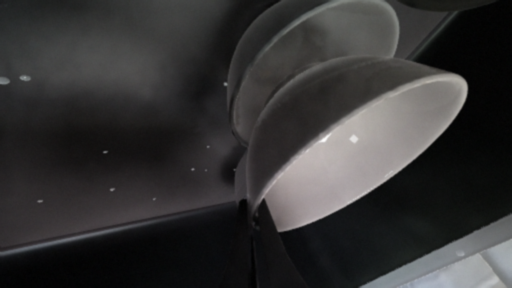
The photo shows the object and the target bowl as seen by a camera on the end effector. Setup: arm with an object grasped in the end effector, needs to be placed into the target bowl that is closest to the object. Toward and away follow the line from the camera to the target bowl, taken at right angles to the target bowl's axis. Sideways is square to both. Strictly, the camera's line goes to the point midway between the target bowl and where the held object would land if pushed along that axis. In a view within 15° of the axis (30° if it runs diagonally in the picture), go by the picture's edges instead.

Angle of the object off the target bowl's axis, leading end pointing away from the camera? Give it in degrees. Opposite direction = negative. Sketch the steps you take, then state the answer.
Leading end at (301, 100)
50 mm back along its center line: (352, 166)
If it were straight, that would be at (351, 168)
The difference has a component of 0.6 px nearer to the camera
At about 0.55 px/mm, that's 0.6 / 0.55 = 1.1 mm
Its back end leans asin(1.1 / 50) = 1° that way, so its leading end points further from the camera
=> 1
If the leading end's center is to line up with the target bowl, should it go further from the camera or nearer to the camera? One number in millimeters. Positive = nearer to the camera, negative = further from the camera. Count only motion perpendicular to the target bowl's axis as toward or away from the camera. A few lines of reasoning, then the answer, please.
Leading end at (301, 100), target bowl at (316, 92)
Gap along the axis ≈ 2.7 mm
Pushed straight in, it lands at (298, 97)
Its miss has a component of 6.9 px nearer to the camera
Scale that way ≈ 0.88 px/mm
Offset = 6.9 / 0.88 = 7.8 mm
=> -7.8
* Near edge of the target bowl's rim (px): (279, 39)
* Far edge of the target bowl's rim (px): (337, 122)
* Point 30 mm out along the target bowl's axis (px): (345, 128)
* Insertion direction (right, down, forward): [-0.43, -0.76, 0.49]
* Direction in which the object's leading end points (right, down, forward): [-0.43, -0.74, 0.52]
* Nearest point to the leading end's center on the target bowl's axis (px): (318, 95)
